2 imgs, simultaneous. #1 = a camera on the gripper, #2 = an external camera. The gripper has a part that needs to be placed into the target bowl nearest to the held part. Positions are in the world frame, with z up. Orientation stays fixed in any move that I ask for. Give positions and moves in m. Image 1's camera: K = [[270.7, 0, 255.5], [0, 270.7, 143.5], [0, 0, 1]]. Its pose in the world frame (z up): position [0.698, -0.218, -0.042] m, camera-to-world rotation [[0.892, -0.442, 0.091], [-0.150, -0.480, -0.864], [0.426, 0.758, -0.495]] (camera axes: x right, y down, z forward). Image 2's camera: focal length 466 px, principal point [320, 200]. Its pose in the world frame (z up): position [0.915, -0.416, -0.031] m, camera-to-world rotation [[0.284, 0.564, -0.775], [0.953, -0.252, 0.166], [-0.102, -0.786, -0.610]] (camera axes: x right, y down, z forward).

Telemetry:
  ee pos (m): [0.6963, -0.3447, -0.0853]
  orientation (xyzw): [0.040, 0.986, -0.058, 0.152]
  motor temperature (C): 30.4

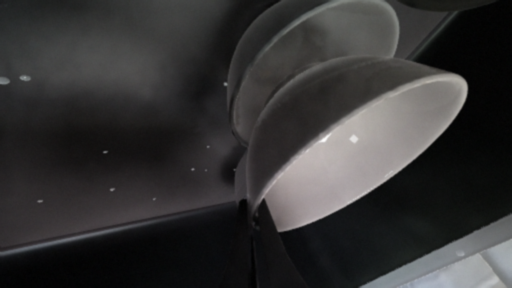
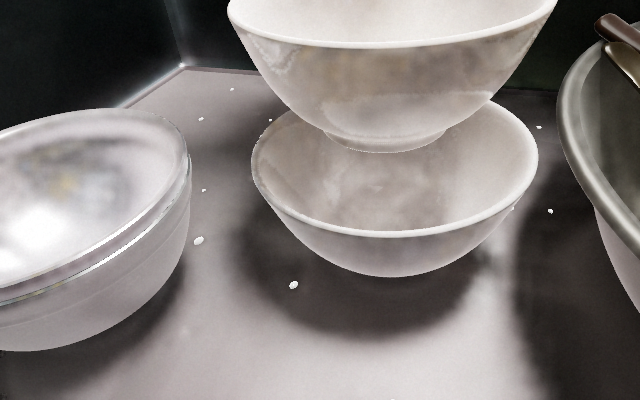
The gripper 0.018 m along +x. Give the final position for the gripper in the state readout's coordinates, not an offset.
[0.7143, -0.3447, -0.0853]
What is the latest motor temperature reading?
30.4 C
